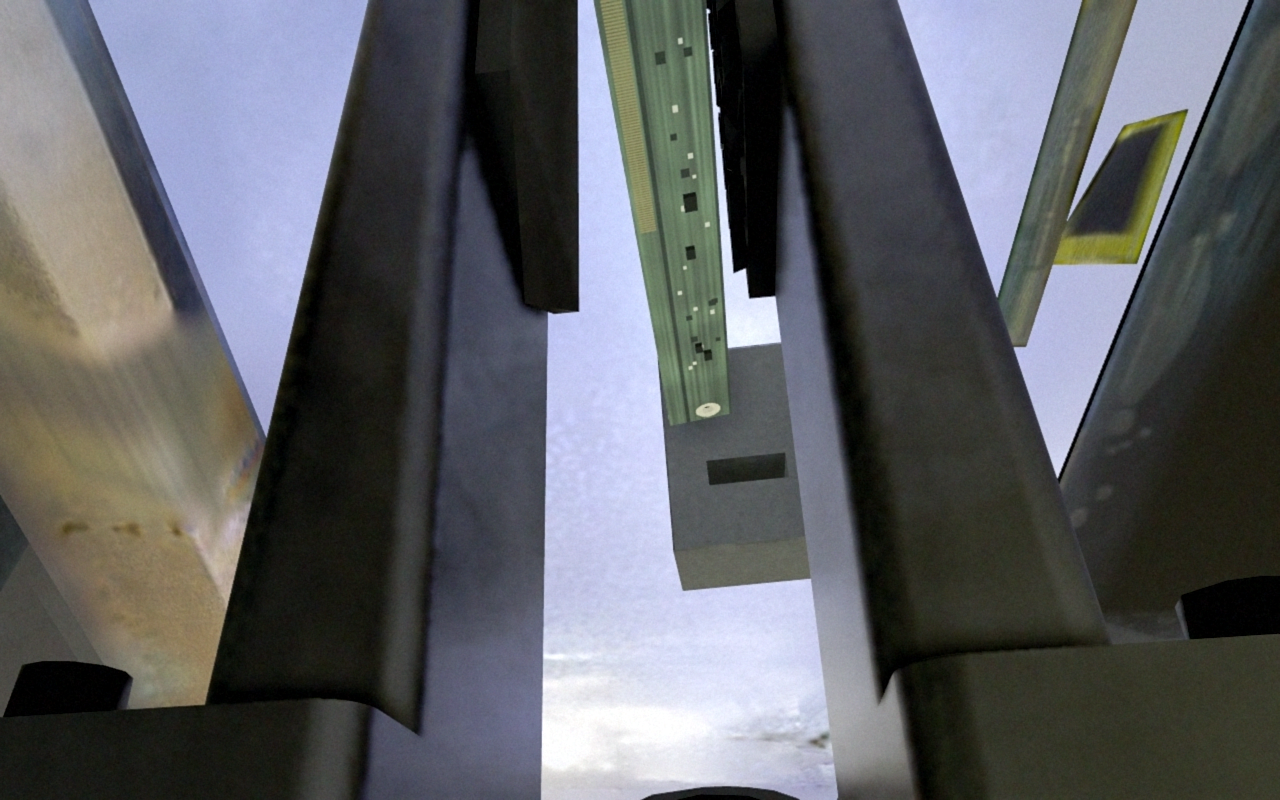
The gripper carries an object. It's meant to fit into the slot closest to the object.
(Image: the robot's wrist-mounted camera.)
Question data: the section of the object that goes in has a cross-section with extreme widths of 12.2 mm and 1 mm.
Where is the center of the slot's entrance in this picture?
(747, 468)
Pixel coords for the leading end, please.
(700, 417)
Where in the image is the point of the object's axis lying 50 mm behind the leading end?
(681, 258)
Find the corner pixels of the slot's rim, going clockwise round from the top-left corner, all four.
(705, 460), (785, 452), (789, 477), (708, 485)
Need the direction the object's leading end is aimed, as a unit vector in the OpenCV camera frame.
[0.11, 0.49, 0.86]
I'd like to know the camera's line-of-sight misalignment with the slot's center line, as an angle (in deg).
26°
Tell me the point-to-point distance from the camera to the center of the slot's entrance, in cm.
21.2 cm
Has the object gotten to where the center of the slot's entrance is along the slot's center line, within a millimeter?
No
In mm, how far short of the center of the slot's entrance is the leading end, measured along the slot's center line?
23.6 mm
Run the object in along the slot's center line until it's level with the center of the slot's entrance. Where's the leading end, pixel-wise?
(707, 470)
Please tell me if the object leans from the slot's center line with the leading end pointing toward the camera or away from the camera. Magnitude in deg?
0°
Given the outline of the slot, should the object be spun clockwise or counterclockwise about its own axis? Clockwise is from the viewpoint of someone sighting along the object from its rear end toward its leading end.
Clockwise
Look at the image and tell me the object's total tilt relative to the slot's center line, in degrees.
0°
